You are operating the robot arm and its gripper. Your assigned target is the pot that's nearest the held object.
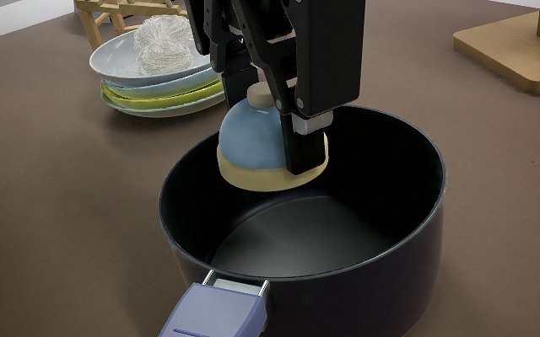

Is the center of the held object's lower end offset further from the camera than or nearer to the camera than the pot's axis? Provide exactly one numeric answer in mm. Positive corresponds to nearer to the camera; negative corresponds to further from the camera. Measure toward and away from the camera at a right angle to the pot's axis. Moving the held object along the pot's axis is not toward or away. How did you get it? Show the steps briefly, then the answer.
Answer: Lower end at (273, 161), pot at (296, 172)
Gap along the axis ≈ 8.3 mm
Pushed straight in, it lands at (275, 172)
Its miss has a component of 4.0 px further from the camera
Scale that way ≈ 0.95 px/mm
Offset = 4.0 / 0.95 = 4.2 mm
Answer: -4.2
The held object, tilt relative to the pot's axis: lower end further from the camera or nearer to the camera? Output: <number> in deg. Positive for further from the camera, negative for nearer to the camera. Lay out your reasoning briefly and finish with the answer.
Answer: If it were straight, the held object would be seen about 57° from end-on
It's seen about 59° from end-on
Its tail end leans 59 - 57 = 2° further from the camera, so its lower end points nearer to the camera
Answer: -2
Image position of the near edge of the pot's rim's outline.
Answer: (318, 273)
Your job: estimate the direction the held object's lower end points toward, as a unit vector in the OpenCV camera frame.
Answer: [0.10, 0.85, 0.52]
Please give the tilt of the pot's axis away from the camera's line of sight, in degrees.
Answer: 55
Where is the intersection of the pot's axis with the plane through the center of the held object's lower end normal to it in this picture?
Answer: (294, 161)
